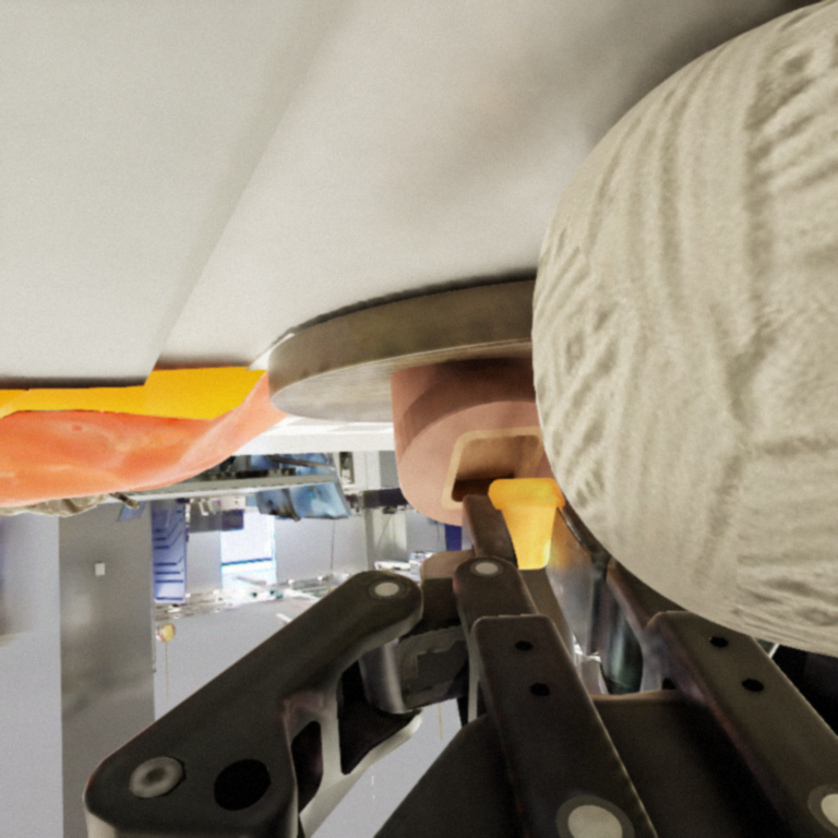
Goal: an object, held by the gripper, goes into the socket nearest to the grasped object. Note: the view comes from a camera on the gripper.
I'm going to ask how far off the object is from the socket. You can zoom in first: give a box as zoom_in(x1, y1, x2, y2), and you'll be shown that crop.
zoom_in(410, 370, 610, 570)
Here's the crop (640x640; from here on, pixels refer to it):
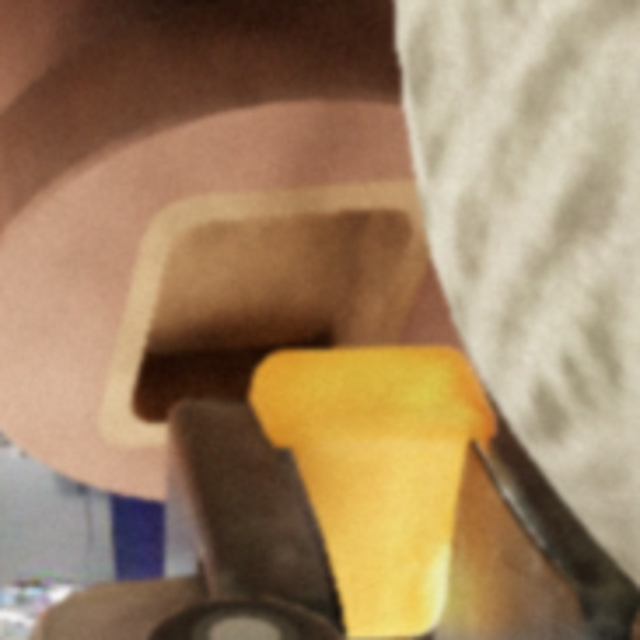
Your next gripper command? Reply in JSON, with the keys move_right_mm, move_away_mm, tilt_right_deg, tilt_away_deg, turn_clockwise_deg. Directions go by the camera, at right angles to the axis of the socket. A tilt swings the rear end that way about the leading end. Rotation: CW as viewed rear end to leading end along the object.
{"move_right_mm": -2.8, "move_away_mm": -7.4, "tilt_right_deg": 0, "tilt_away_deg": 16, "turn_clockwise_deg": 0}
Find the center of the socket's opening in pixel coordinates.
(267, 320)
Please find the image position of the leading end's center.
(339, 447)
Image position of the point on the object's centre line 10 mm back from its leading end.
(361, 529)
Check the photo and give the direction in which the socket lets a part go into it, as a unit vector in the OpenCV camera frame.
[-0.12, -0.70, 0.71]
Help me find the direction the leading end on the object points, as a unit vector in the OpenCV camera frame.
[-0.04, -0.48, 0.88]
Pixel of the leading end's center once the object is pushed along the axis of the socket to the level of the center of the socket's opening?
(317, 368)
